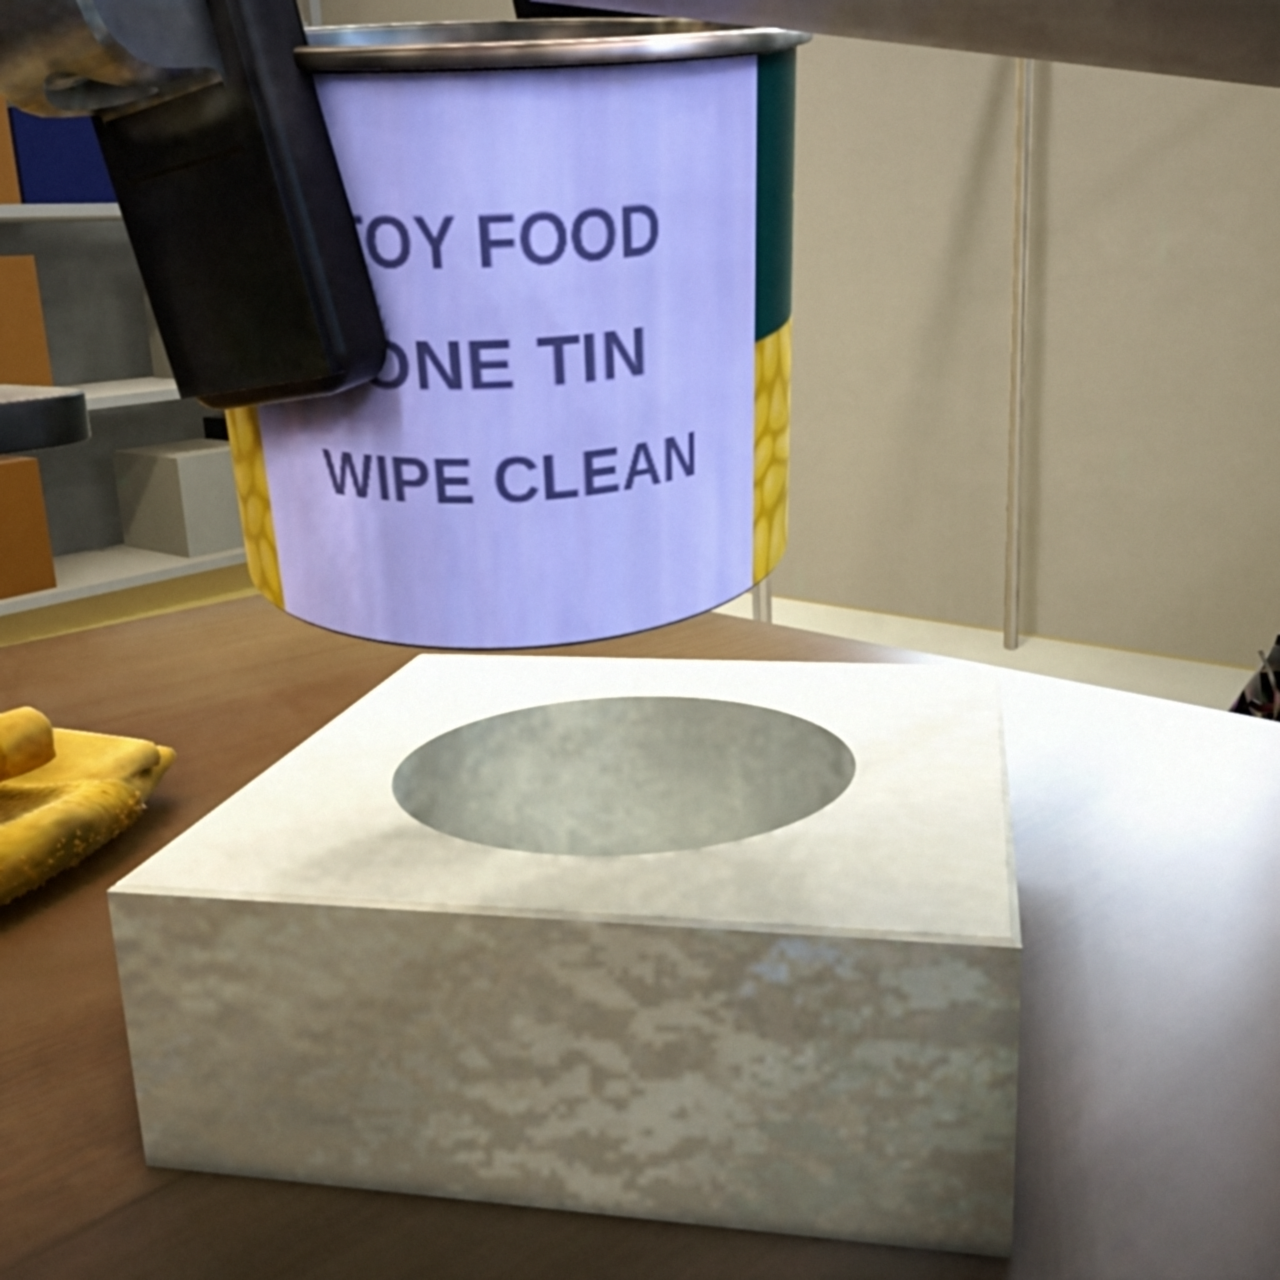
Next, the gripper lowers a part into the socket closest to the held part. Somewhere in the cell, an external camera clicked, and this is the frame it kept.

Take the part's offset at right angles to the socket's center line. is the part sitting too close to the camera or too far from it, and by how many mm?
too close to the camera, 20.0 mm
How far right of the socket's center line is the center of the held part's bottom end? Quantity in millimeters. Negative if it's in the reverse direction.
-11.7
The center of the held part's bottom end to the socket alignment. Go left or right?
right
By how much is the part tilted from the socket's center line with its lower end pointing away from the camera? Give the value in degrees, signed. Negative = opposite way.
+10
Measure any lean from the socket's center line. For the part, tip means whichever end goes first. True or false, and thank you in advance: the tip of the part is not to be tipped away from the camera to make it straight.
True
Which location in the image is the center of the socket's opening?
(623, 763)
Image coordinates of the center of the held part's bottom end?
(521, 540)
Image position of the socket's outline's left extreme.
(392, 776)
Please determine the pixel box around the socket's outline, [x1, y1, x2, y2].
[392, 696, 854, 855]
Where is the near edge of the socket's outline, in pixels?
(636, 854)
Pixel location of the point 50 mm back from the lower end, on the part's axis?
(492, 92)
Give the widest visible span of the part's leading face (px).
538 px
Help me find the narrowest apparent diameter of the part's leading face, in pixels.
192 px
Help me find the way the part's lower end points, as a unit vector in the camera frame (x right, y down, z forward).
[0.02, 0.91, 0.42]
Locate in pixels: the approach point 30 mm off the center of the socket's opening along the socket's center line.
(614, 551)
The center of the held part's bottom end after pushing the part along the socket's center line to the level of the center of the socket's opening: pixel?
(538, 822)
